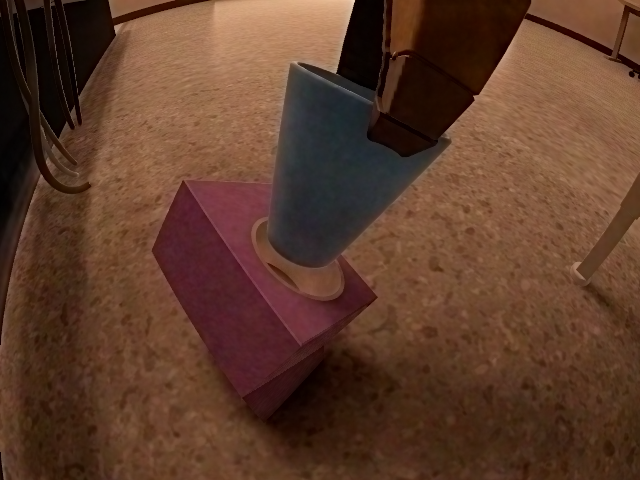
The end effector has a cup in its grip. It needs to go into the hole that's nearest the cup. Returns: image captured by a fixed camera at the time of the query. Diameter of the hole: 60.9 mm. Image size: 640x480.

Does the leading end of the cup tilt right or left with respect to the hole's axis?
right
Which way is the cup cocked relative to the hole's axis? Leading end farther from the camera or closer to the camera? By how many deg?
5° farther
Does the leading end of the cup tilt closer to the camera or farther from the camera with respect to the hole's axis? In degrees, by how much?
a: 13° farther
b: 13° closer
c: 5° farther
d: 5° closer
c
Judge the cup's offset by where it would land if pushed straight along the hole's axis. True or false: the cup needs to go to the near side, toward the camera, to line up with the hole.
False
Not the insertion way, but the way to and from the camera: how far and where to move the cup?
2.5 mm farther from the camera
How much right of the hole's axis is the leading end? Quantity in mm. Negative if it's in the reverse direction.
-3.9
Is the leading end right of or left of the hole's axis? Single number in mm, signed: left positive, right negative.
3.9
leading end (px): [300, 245]
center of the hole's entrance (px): [300, 255]
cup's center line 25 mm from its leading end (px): [317, 210]
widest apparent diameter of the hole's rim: 102 px
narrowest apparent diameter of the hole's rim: 52 px
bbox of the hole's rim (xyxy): [255, 219, 340, 296]
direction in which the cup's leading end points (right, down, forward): [-0.40, 0.76, 0.51]
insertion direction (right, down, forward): [-0.58, 0.68, 0.44]
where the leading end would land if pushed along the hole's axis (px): [294, 252]
